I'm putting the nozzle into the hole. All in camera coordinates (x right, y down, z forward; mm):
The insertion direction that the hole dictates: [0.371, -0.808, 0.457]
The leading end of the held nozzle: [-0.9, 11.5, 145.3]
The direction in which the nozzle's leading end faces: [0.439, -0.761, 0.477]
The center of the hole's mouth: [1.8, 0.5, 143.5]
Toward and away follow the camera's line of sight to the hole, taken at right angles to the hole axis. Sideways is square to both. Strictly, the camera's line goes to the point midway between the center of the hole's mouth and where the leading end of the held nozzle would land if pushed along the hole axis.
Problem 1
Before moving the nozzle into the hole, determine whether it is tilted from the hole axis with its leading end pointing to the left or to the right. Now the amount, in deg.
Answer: 5° right
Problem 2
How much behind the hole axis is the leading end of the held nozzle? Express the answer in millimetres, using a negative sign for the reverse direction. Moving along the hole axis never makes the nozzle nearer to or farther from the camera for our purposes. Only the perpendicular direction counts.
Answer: 6.7
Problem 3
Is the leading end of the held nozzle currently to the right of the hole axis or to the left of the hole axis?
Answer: right
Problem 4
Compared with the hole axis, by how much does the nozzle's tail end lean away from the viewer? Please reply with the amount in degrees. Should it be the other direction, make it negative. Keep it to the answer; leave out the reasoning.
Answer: -1
